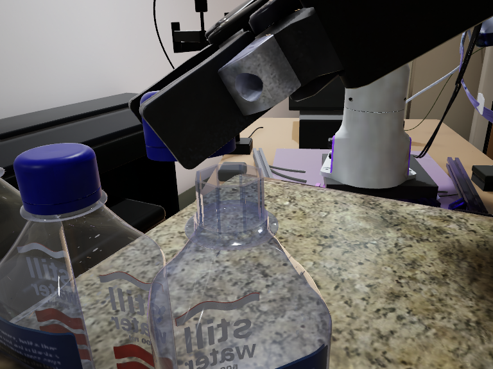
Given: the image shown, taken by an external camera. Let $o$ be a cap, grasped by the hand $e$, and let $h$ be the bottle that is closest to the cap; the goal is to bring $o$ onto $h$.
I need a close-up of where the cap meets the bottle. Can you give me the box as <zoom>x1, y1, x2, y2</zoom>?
<zoom>80, 50, 290, 260</zoom>
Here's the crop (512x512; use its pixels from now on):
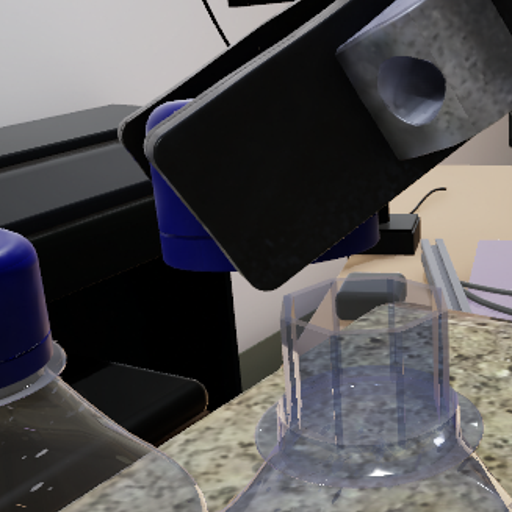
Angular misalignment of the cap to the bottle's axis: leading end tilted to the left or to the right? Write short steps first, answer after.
Leading end at (273, 249)
10 mm back along its center line: (264, 176)
If it were straight, that would be at (267, 177)
The difference has a component of 2.5 px to the left
At about 7.57 px/mm, that's 2.5 / 7.57 = 0.3 mm
Its tail end leans asin(0.3 / 10) = 2° that way, so its leading end points to the right
Answer: Right
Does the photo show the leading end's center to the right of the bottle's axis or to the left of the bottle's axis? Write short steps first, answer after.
Leading end at (273, 249), bottle at (363, 302)
Gap along the axis ≈ 7.1 mm
Pushed straight on, it lands at (277, 298)
Its miss has a component of 85.8 px to the left
Scale that way ≈ 7.29 px/mm
Offset = 85.8 / 7.29 = 11.8 mm
Answer: Left
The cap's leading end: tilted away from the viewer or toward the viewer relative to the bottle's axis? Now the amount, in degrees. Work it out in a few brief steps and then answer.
Leading end at (273, 249)
10 mm back along its center line: (264, 176)
If it were straight, that would be at (267, 177)
The difference has a component of 2.0 px away from the viewer
At about 1.67 px/mm, that's 2.0 / 1.67 = 1.2 mm
Its tail end leans asin(1.2 / 10) = 7° that way, so its leading end points toward the viewer
Answer: 7° toward
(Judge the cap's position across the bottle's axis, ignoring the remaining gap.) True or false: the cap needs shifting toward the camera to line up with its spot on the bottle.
True
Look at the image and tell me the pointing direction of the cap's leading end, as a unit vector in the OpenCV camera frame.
[0.08, 0.96, 0.26]
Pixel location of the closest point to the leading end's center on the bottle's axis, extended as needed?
(361, 253)
